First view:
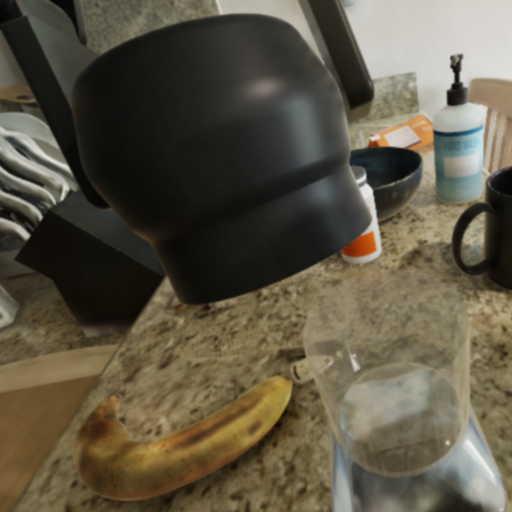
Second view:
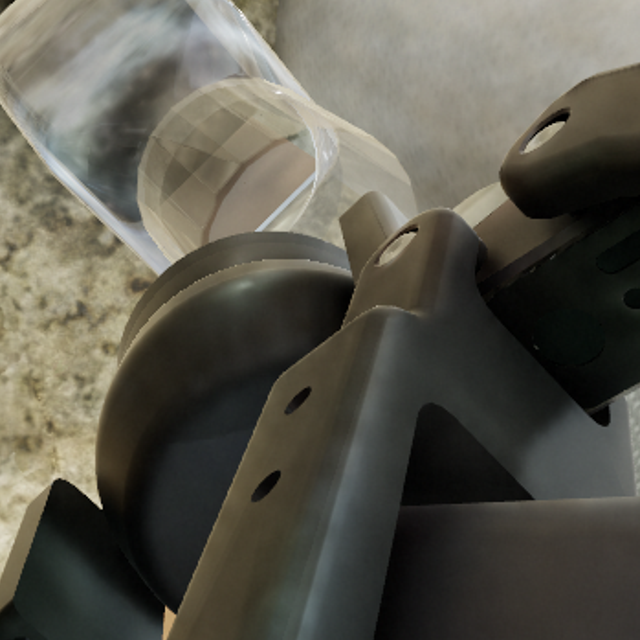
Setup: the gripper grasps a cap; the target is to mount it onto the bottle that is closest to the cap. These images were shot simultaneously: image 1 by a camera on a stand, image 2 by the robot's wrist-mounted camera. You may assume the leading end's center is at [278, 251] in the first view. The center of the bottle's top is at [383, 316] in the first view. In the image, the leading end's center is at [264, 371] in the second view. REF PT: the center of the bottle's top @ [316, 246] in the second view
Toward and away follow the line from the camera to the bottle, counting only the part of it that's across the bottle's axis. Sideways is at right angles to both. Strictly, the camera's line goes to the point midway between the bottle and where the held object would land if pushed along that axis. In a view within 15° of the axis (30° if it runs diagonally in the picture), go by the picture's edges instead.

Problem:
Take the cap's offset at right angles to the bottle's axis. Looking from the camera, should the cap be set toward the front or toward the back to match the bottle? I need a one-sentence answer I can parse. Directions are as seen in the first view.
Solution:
It should be set toward the front.
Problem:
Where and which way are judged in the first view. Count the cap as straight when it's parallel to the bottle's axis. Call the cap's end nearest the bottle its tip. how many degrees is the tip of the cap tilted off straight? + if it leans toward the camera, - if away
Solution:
+15.3°
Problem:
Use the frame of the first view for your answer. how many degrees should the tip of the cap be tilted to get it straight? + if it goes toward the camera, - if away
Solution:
-15.3°
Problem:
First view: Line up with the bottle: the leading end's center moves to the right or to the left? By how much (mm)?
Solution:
21 mm right
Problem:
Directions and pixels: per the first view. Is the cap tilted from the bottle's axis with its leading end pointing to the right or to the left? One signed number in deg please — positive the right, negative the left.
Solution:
7.7
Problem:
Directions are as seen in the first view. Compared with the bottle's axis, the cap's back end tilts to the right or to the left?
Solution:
Left
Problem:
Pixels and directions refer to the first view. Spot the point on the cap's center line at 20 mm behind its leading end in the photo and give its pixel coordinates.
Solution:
[241, 170]
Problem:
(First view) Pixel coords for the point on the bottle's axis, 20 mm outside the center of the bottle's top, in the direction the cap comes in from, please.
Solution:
[372, 252]
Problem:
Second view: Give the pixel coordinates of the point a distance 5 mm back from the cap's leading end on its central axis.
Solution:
[268, 384]
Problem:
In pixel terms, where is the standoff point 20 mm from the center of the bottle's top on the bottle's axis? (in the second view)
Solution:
[368, 289]
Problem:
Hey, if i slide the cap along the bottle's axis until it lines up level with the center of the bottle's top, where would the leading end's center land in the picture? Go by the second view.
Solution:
[216, 314]
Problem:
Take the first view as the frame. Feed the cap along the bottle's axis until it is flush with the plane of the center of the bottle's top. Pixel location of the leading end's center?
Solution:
[302, 320]
